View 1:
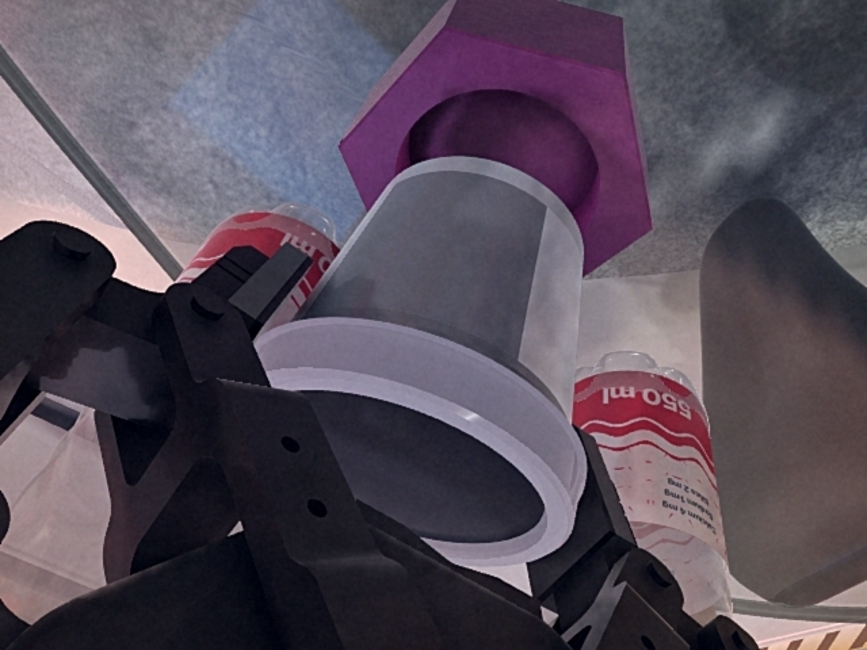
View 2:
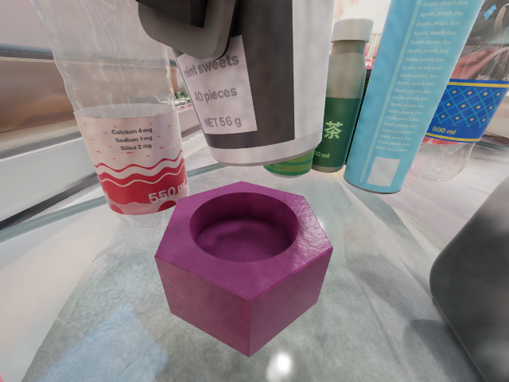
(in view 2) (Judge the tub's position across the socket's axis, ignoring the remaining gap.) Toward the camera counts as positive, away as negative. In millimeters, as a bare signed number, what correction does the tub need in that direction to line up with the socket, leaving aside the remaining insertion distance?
2.8

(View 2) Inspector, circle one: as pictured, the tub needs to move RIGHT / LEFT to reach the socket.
Left

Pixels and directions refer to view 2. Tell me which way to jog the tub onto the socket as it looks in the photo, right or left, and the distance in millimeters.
Left, 9.5 millimeters

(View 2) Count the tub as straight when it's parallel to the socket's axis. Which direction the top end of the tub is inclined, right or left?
It is inclined to the left.

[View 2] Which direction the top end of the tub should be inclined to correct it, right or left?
It should be inclined to the right.

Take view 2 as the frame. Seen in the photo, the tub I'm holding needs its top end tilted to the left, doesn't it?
No

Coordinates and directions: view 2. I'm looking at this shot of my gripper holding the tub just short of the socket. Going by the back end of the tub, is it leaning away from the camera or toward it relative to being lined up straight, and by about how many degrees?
Away from the camera, 3°
